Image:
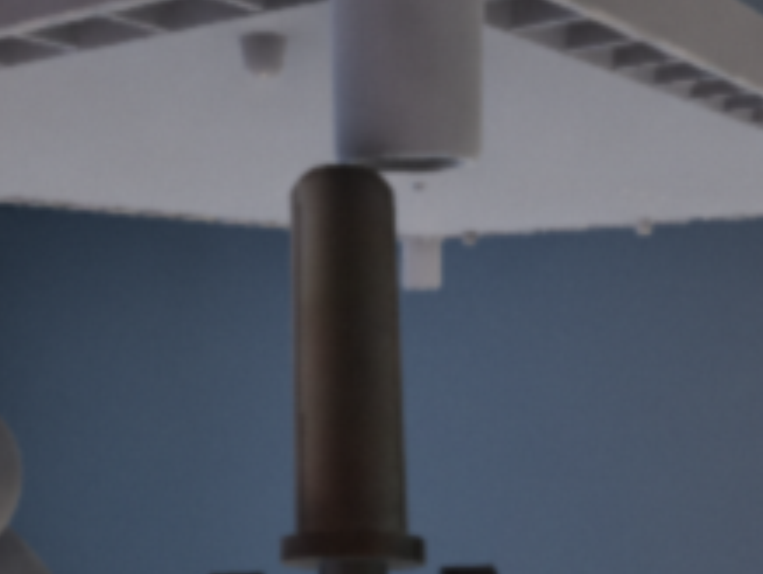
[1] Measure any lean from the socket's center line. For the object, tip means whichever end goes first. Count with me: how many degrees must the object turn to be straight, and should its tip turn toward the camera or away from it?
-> 13 degrees, toward the camera.
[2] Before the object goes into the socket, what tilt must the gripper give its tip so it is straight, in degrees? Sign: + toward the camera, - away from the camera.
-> +13°
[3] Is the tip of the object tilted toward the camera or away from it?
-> away
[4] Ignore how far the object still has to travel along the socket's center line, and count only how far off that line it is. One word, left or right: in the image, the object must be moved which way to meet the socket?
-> right
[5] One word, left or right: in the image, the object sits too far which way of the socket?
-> left
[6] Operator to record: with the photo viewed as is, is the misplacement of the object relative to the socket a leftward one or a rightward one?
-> Leftward
